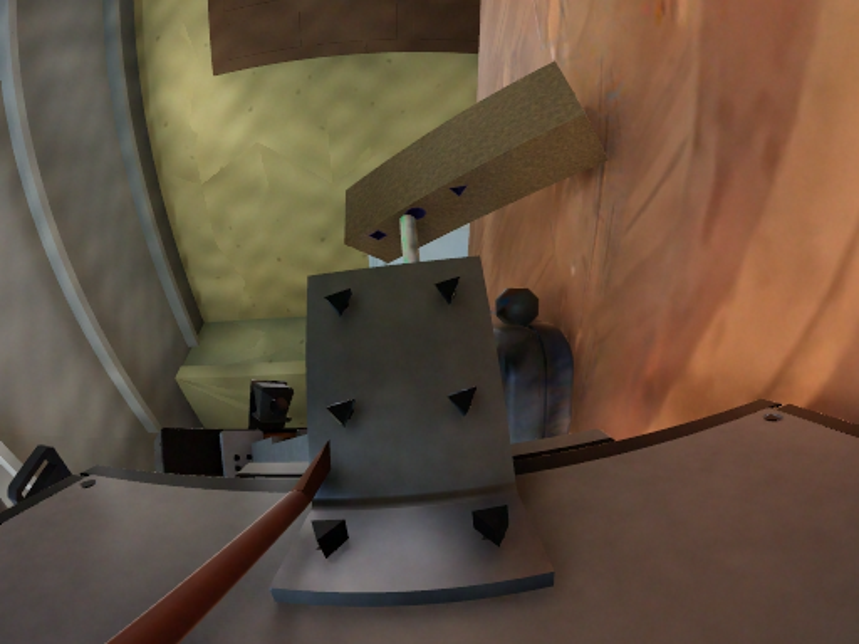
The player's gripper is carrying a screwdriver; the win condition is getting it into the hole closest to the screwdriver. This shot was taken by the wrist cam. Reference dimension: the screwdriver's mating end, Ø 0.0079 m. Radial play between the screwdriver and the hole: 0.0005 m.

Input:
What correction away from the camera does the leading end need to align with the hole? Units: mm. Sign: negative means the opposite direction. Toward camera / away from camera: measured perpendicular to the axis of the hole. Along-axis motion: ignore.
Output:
-1.6
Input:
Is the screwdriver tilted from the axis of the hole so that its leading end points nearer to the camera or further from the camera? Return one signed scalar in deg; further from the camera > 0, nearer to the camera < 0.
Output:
+2
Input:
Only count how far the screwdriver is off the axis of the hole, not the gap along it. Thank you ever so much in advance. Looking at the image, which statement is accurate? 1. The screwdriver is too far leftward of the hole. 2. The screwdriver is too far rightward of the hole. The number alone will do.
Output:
1
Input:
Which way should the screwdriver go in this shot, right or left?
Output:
It should go right.
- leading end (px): (407, 219)
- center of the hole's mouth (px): (415, 213)
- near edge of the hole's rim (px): (415, 208)
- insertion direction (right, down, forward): [-0.09, -0.94, 0.33]
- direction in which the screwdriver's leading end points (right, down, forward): [-0.10, -0.92, 0.37]
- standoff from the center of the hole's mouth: 1.8 mm
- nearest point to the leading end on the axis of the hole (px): (415, 216)
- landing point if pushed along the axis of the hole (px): (407, 216)
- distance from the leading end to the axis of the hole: 4.4 mm
